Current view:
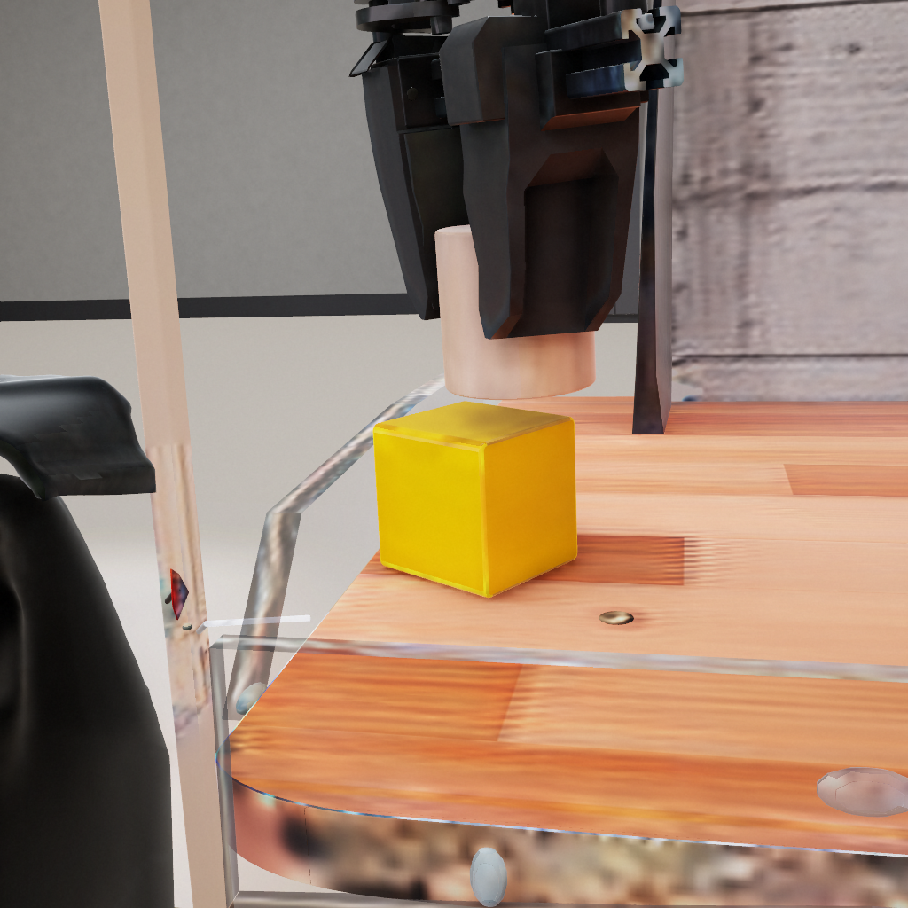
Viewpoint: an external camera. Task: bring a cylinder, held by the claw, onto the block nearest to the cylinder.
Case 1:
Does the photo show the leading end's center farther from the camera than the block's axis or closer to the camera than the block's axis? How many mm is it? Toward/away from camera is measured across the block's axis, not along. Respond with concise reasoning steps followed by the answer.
Leading end at (520, 384), block at (473, 419)
Gap along the axis ≈ 7.0 mm
Pushed straight on, it lands at (521, 419)
Its miss has a component of 1.8 px closer to the camera
Scale that way ≈ 1.12 px/mm
Offset = 1.8 / 1.12 = 1.6 mm
Answer: Closer, 1.6 mm

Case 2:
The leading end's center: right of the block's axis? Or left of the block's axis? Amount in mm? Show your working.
Leading end at (520, 384), block at (473, 419)
Gap along the axis ≈ 7.0 mm
Pushed straight on, it lands at (521, 419)
Its miss has a component of 48.0 px right
Scale that way ≈ 5.13 px/mm
Offset = 48.0 / 5.13 = 9.4 mm
Answer: Right, 9.4 mm

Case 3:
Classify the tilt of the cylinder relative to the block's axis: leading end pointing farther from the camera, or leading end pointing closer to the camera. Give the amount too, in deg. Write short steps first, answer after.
If it were straight, the cylinder would be seen about 79° from end-on
It's seen about 78° from end-on
Its top leans 79 - 78 = 1° closer to the camera, so its leading end points farther from the camera
Answer: Farther, 1°

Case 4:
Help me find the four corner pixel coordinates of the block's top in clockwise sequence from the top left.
(370, 423), (466, 399), (576, 415), (481, 443)

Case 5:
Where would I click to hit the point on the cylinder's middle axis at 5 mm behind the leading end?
(519, 358)

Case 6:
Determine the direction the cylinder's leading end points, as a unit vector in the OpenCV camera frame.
[0.06, 0.96, 0.27]

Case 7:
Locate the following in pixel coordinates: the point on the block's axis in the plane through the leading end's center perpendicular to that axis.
(471, 384)
